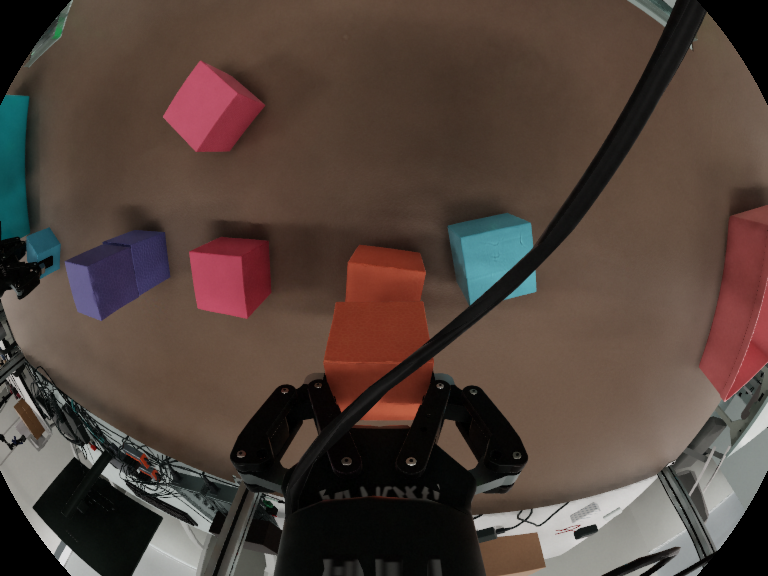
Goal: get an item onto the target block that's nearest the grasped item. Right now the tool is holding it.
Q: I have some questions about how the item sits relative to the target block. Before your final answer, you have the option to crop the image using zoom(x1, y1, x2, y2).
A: zoom(310, 230, 510, 430)
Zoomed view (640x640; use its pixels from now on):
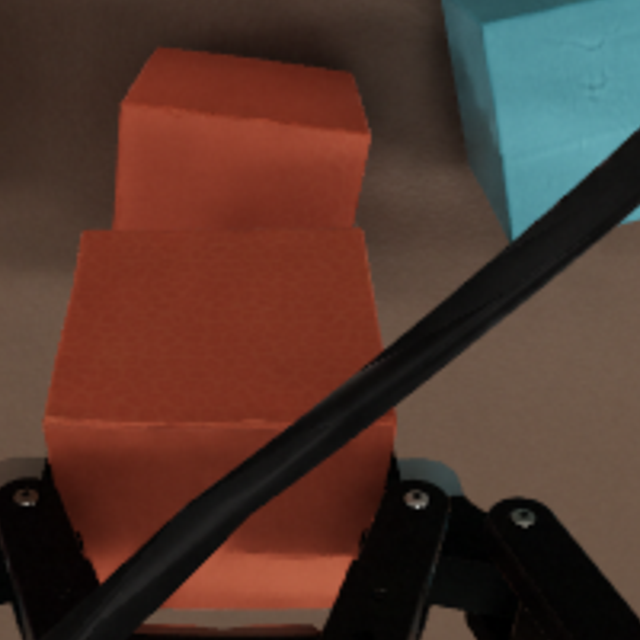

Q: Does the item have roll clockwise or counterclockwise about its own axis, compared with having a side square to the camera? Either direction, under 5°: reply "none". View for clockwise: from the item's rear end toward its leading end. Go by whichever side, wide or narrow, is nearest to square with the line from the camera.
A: none

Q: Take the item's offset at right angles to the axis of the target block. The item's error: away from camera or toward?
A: Away from the camera.

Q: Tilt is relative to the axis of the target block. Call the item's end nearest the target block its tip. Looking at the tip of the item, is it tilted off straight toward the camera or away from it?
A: Toward

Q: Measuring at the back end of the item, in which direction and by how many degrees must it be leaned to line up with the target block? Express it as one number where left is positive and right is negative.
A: +4.6°

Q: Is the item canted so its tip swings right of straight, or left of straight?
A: Left

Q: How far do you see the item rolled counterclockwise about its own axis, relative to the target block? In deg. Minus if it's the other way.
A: +6.2

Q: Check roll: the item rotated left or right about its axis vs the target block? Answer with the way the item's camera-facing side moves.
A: left
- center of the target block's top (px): (231, 237)
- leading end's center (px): (223, 330)
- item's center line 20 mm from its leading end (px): (223, 390)
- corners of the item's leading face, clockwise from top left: (79, 226), (365, 225), (344, 415), (103, 416)
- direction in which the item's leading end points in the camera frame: [-0.01, -0.54, 0.84]
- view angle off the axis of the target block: 26.2°
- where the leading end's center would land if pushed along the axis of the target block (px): (228, 284)
